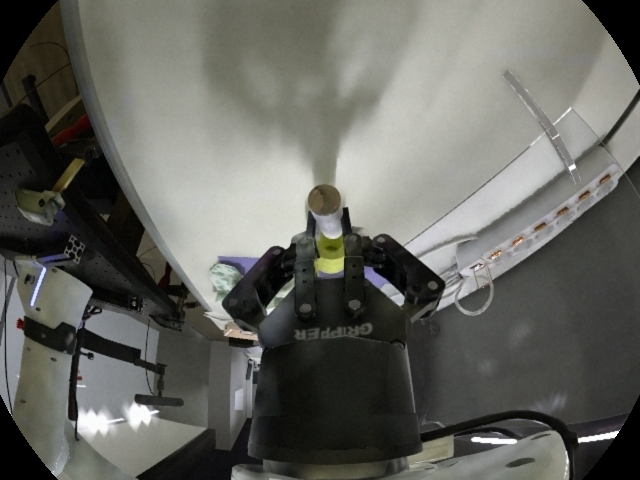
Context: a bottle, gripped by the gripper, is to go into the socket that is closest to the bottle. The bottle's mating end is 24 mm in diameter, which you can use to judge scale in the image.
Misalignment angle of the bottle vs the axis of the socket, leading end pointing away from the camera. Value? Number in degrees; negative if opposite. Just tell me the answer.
18
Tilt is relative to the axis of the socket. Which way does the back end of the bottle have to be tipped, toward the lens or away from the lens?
Away from the lens
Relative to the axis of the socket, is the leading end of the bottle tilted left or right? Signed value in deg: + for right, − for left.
5
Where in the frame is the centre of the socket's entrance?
(331,241)
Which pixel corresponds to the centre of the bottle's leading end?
(332,229)
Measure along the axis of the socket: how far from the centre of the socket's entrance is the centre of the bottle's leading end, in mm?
22.6 mm
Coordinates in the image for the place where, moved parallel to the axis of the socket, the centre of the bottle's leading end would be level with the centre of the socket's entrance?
(331,241)
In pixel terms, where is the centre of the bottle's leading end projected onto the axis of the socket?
(332,229)
